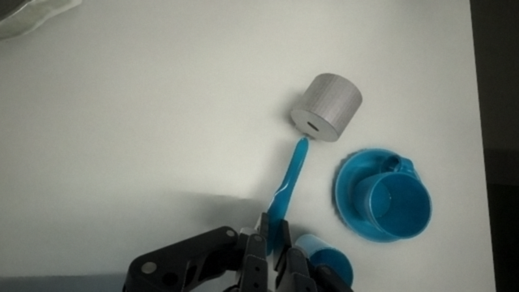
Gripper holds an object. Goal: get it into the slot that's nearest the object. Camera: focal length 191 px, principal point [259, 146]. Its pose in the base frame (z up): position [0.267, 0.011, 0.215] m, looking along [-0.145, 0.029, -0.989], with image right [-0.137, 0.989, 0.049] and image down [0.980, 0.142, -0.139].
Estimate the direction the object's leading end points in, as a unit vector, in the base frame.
[-0.97, 0.25, -0.03]

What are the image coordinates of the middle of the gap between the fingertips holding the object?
[270, 226]

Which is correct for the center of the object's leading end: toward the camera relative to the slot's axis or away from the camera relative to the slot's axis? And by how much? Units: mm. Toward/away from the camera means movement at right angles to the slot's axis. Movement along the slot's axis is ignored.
Can't tell exactly from this view: probably between 9 mm toward and 2 mm away. I'd look again from closer, or from another side.

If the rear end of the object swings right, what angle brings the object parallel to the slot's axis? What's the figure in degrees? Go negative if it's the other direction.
-13

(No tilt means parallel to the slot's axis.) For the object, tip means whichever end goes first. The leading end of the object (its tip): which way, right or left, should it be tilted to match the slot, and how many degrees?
Right, 13°

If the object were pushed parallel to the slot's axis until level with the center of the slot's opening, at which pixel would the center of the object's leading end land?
[314, 125]

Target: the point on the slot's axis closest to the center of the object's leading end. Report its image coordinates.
[304, 139]

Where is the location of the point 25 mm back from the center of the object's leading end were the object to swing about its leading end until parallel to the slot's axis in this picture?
[290, 159]

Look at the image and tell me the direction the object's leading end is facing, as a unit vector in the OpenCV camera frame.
[0.38, -0.91, 0.18]

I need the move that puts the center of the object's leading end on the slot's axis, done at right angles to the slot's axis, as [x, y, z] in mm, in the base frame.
[0.0, 0.1, -3.8]

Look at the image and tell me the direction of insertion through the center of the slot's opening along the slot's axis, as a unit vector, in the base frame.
[-0.89, 0.46, 0.00]

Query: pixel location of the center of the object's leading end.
[305, 138]

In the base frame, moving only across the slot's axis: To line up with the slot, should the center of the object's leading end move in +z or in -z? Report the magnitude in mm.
Hard to tell from this view: probably between 7 mm -z and 4 mm +z. A closer look or another angle would help.

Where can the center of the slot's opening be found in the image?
[313, 126]

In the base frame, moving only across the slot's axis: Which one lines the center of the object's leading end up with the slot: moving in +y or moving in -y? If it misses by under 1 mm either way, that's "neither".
neither
